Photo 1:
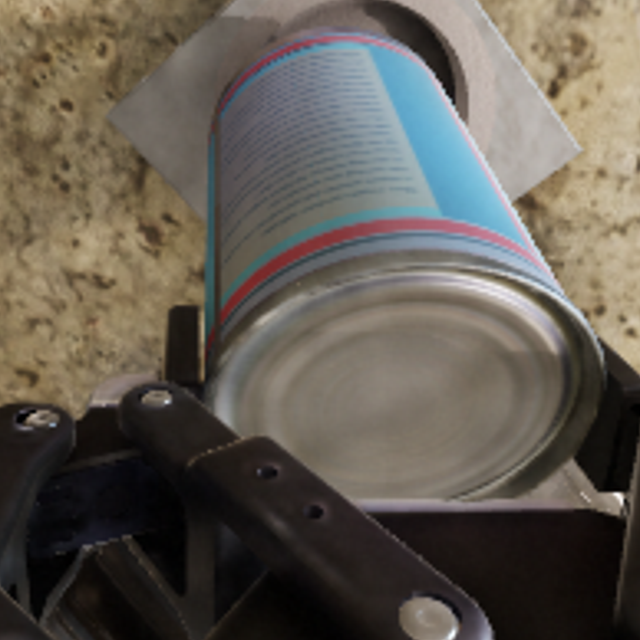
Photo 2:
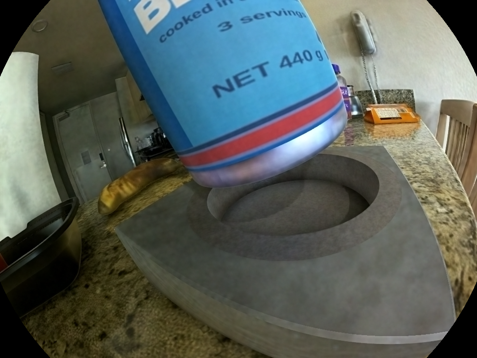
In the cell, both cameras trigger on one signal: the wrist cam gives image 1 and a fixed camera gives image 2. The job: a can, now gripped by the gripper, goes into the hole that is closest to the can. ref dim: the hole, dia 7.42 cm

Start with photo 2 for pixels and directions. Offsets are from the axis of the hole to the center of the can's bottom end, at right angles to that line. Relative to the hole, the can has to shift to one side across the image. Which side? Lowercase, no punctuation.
right

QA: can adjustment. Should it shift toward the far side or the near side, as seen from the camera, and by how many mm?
Near side, 7.1 mm

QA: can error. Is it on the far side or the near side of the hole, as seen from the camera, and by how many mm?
Far side, 7.1 mm

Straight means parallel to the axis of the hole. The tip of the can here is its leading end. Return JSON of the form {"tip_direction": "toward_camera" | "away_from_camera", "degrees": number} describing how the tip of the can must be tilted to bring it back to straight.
{"tip_direction": "toward_camera", "degrees": 9}

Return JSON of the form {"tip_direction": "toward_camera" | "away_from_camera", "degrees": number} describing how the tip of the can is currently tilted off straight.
{"tip_direction": "away_from_camera", "degrees": 9}

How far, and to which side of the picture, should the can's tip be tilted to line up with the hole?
12° to the left
